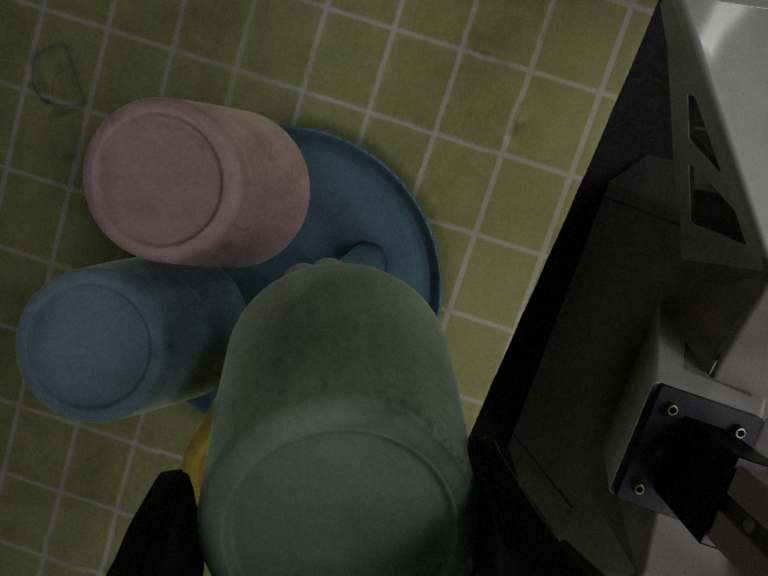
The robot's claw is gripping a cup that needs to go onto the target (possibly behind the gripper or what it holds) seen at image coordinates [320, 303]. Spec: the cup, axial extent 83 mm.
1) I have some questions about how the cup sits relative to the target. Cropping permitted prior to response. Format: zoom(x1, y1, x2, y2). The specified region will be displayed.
zoom(210, 136, 650, 576)
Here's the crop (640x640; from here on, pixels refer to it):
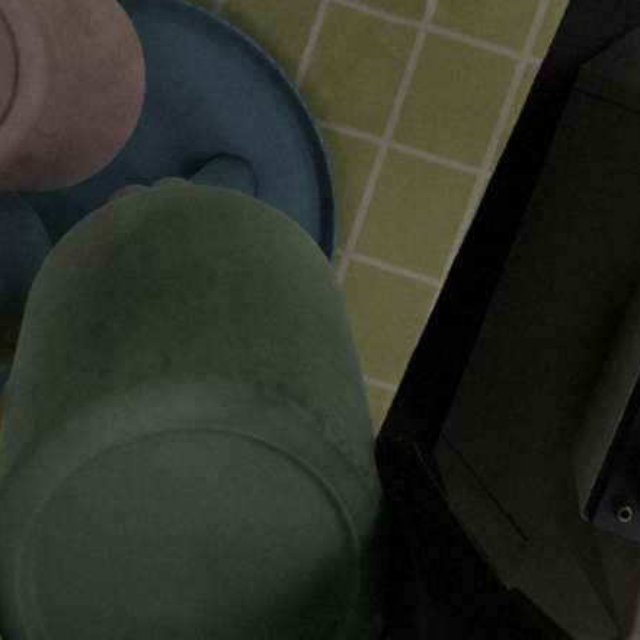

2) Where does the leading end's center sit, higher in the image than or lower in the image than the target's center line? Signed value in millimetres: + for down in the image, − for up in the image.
21.6

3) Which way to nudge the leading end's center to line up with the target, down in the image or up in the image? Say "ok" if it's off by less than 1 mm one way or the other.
up

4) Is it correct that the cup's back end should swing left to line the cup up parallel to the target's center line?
yes

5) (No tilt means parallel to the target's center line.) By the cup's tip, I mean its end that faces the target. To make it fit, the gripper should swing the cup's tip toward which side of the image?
Right

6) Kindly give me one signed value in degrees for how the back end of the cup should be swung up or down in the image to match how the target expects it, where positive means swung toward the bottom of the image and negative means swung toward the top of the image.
-7°

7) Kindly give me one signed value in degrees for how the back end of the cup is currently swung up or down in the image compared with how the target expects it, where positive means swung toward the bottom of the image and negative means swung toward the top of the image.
+7°

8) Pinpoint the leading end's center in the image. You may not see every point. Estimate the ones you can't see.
(188, 343)

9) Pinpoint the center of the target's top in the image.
(160, 243)

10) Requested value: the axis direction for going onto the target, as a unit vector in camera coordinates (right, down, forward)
[0.06, -0.13, 0.99]

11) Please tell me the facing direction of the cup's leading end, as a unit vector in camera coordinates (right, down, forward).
[-0.07, -0.25, 0.97]

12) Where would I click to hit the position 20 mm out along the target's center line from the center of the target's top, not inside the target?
(144, 257)

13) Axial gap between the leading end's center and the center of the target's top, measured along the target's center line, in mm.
Hard to tell when looking along the axis: about 0 to 15 mm. A side view would settle it.

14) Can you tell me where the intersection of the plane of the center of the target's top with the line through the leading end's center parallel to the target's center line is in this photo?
(194, 330)
